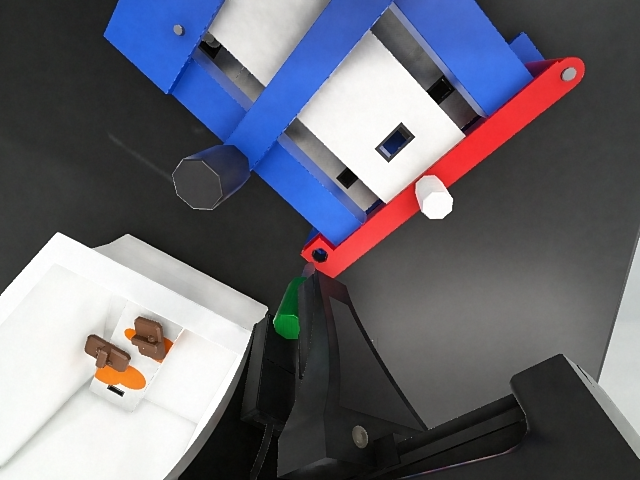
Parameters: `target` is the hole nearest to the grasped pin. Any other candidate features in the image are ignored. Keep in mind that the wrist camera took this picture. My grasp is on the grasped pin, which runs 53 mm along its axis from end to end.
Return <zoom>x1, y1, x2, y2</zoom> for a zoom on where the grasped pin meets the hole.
<zoom>260, 210, 360, 310</zoom>
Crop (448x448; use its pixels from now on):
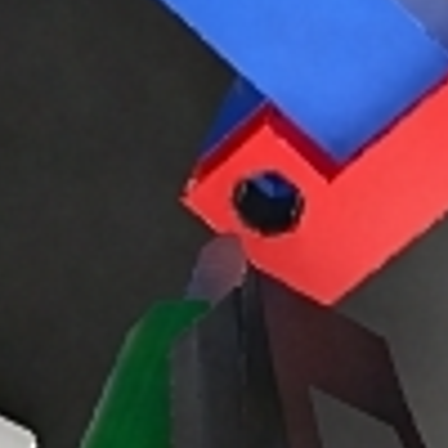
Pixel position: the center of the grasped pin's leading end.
(231, 239)
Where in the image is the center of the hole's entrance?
(267, 204)
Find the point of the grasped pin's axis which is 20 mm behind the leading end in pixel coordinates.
(200, 329)
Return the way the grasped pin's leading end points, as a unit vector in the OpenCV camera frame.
[0.15, -0.45, 0.88]
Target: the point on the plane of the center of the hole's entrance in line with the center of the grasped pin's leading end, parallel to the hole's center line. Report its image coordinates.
(235, 227)
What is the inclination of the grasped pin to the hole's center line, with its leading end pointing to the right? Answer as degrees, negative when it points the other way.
-1
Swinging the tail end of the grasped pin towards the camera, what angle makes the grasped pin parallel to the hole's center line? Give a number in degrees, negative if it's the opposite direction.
0
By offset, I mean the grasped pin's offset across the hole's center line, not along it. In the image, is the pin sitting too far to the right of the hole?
No
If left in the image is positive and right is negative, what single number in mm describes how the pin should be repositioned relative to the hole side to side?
-2.8 mm
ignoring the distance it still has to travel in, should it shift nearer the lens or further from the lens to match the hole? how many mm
nearer the lens, 4.9 mm
